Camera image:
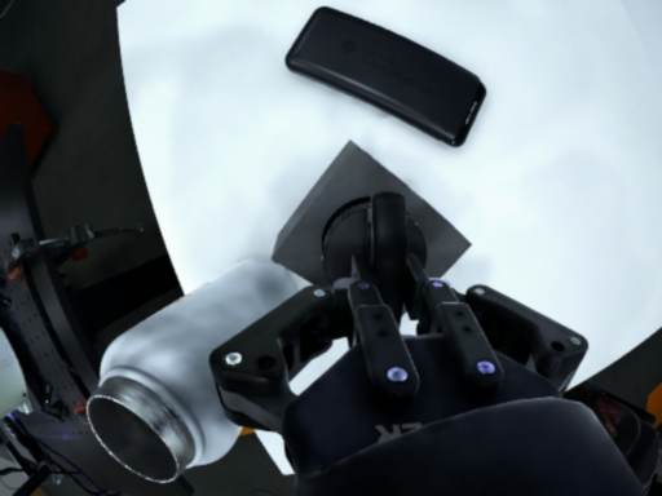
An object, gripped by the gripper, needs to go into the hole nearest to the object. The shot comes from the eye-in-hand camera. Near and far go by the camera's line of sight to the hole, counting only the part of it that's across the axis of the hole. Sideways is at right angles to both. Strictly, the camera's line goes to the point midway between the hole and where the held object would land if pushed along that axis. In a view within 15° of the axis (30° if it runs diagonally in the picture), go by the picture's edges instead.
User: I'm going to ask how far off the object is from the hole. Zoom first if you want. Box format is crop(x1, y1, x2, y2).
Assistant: crop(300, 170, 480, 350)
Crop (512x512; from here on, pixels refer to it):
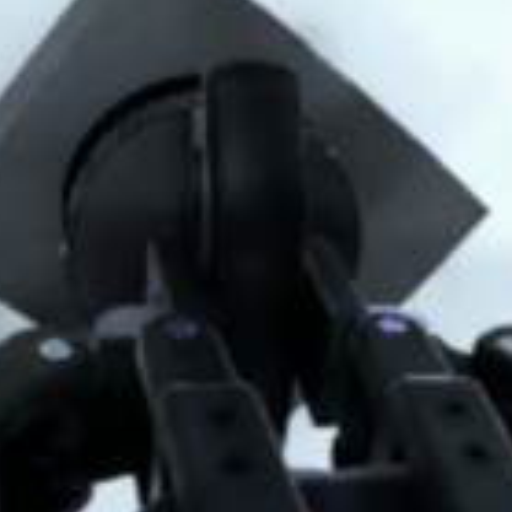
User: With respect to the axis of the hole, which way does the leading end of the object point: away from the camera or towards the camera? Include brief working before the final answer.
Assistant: If it were straight, the object would be seen about 28° from end-on
It's seen about 20° from end-on
Its back end leans 28 - 20 = 8° towards the camera, so its leading end points away from the camera
Answer: away
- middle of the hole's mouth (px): [199, 207]
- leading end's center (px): [204, 223]
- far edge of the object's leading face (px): [244, 337]
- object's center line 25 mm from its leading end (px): [219, 258]
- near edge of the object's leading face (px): [158, 97]
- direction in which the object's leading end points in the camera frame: [-0.01, -0.31, 0.95]
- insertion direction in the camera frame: [-0.04, -0.44, 0.90]
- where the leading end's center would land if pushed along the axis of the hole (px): [198, 205]
